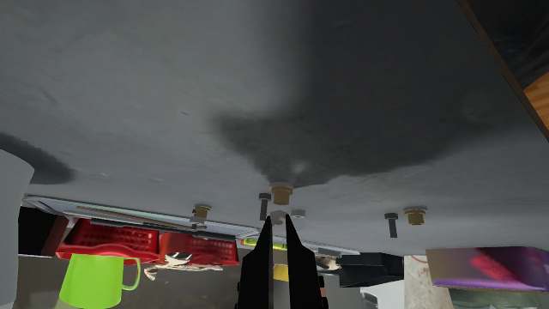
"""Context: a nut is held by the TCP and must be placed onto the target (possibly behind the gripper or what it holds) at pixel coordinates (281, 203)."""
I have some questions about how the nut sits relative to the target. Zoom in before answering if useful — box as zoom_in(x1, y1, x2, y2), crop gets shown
zoom_in(240, 150, 340, 250)
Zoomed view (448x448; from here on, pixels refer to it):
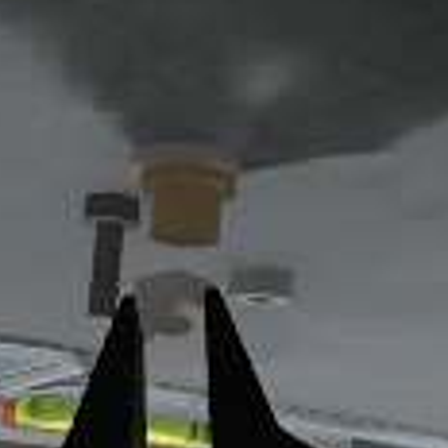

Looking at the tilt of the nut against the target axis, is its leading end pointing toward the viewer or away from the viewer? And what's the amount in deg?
21° away

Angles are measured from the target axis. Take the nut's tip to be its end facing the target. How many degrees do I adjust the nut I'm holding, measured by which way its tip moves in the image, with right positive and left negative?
6°

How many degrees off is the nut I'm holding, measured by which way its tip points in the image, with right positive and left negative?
-6°

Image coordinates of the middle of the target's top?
[184, 239]

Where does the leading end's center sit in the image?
[172, 294]

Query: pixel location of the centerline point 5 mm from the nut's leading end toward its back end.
[173, 325]

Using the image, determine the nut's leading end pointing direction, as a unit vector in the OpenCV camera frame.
[-0.03, -0.69, 0.72]

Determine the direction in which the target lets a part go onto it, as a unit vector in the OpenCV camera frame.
[0.07, -0.90, 0.43]

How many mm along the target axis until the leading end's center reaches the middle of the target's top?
7 mm

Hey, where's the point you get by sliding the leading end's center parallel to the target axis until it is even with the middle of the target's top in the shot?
[175, 243]

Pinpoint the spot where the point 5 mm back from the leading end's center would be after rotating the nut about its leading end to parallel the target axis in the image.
[169, 330]

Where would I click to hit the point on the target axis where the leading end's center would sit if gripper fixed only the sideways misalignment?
[181, 290]
